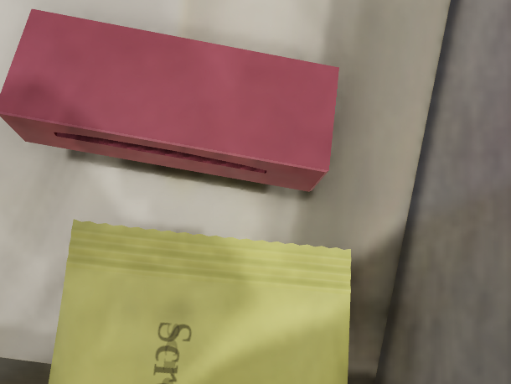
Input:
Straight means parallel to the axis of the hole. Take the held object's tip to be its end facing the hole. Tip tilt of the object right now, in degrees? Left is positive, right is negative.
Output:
+5°
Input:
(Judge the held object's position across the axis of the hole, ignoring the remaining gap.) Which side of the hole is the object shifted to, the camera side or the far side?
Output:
The camera side, 30 mm.
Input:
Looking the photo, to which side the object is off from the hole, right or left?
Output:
Right
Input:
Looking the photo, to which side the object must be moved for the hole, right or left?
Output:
Left
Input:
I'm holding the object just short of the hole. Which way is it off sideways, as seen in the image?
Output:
Right.
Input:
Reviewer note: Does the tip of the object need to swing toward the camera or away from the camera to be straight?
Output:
The tip needs to swing 9° away from the camera.
